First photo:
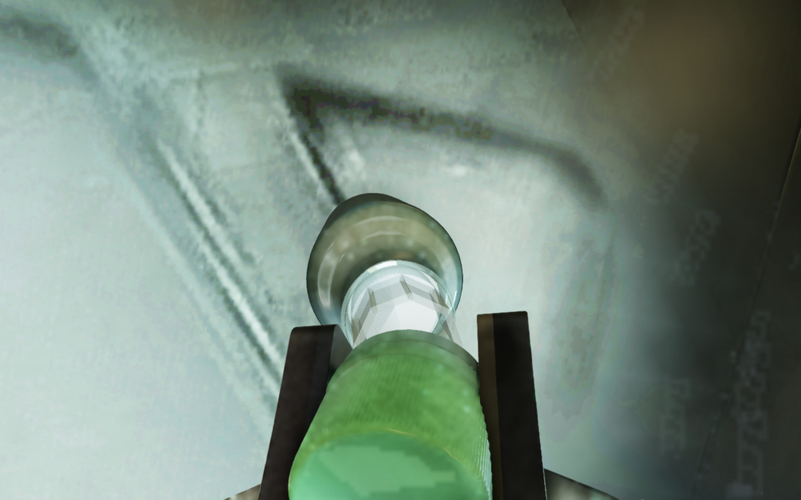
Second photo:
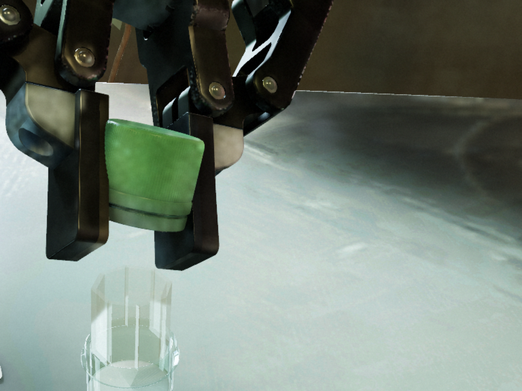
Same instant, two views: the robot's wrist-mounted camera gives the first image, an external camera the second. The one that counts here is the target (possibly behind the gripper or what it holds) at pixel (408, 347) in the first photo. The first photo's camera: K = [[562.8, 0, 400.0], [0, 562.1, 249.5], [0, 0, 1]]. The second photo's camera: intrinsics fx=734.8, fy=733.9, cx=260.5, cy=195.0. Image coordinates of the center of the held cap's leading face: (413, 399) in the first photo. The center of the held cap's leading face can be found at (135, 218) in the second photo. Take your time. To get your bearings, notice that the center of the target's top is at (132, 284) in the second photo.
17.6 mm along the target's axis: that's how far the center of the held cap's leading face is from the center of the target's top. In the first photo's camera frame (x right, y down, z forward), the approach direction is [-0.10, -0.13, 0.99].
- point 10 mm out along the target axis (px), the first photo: (415, 364)
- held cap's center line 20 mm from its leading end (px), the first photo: (389, 494)
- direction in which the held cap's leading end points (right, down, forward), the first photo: [0.17, -0.35, 0.92]
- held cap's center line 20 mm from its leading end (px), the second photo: (153, 140)
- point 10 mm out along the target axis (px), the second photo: (132, 250)
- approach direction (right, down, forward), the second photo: [-0.09, 0.91, 0.42]
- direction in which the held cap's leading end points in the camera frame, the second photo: [-0.24, 0.96, 0.11]
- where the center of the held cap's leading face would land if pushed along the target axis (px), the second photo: (134, 278)
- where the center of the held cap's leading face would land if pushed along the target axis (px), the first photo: (402, 362)
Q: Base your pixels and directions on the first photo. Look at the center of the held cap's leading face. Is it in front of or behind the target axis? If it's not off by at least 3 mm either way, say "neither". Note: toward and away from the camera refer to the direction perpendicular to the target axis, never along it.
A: neither
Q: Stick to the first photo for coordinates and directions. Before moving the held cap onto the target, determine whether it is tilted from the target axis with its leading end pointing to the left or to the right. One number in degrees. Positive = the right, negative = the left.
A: 18
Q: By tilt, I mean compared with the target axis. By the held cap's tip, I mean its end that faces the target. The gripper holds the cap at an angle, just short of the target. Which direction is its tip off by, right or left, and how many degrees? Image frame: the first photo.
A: Right, 18 degrees
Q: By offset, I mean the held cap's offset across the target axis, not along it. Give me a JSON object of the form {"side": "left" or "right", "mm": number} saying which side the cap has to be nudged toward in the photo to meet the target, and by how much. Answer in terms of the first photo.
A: {"side": "right", "mm": 2}
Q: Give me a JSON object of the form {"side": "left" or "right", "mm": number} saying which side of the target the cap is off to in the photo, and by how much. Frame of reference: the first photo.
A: {"side": "left", "mm": 2}
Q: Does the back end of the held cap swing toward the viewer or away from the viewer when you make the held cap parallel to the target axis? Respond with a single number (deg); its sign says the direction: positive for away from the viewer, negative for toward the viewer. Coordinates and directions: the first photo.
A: -8
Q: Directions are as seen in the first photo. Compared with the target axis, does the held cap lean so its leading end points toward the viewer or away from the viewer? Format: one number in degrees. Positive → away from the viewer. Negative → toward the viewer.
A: -8
